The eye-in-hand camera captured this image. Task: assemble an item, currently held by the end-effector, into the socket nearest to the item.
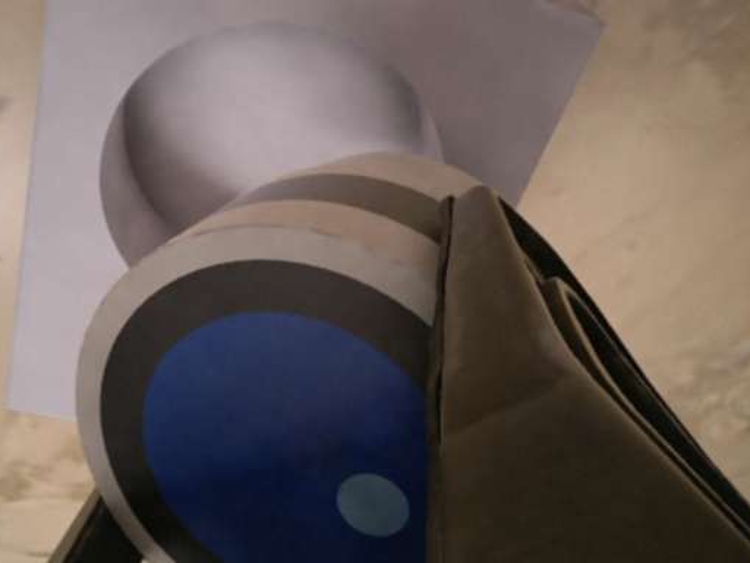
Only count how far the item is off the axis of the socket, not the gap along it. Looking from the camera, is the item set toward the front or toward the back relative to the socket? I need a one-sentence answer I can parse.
It is set toward the back.
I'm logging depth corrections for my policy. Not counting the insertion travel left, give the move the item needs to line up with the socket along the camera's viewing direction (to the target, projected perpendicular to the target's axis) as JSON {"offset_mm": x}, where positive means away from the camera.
{"offset_mm": -10}
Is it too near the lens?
No
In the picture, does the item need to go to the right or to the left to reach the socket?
It needs to go to the left.
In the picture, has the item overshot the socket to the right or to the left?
It has overshot to the right.
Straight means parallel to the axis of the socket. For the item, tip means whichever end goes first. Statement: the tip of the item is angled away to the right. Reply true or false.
true
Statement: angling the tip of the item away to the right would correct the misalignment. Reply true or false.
false
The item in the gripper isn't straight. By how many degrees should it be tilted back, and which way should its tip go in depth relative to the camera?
13°, tip toward the camera
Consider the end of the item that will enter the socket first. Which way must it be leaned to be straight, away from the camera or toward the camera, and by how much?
Toward the camera, 13°
